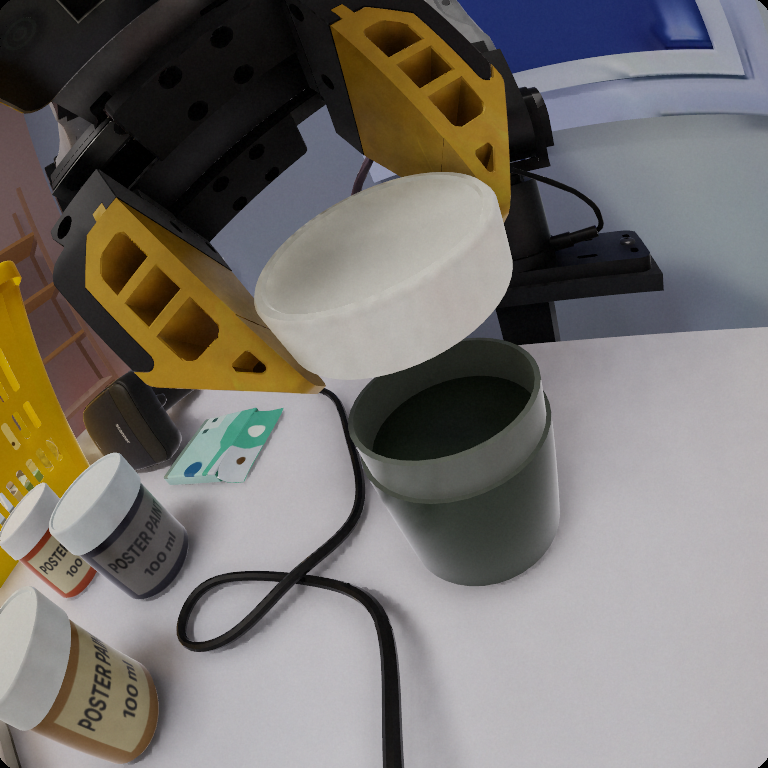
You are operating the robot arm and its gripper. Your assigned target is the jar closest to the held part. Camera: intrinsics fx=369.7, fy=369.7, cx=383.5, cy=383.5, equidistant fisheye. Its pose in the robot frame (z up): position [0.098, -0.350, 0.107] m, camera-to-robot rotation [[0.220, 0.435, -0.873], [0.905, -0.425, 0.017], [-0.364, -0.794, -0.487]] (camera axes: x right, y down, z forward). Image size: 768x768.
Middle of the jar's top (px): (440, 390)
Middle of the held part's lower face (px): (392, 284)
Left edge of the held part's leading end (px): (288, 334)
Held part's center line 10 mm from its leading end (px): (373, 249)
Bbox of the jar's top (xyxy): [348, 337, 541, 466]
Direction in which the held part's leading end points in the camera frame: [0.39, 0.60, 0.70]
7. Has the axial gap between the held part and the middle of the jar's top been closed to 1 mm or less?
No
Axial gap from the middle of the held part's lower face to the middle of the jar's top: 26.6 mm
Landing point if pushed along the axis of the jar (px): (428, 379)
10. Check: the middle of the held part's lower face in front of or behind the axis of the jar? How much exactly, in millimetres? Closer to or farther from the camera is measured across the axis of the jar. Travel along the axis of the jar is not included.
Behind, 6.6 mm
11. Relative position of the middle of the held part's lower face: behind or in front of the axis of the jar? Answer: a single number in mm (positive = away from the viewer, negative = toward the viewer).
6.6
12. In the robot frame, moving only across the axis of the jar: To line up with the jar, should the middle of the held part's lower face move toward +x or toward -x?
+x
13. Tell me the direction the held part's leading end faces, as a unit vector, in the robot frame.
[-0.27, 0.11, -0.96]
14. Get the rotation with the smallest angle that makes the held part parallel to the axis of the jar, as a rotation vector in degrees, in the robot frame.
[-7, -16, 0]
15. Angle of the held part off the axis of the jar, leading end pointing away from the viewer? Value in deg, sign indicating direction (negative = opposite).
16
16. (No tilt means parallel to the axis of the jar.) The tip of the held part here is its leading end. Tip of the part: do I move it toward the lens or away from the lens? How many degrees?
Toward the lens, 16°
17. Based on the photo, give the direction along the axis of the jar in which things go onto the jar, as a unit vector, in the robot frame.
[0.00, 0.00, -1.00]
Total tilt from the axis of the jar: 17°
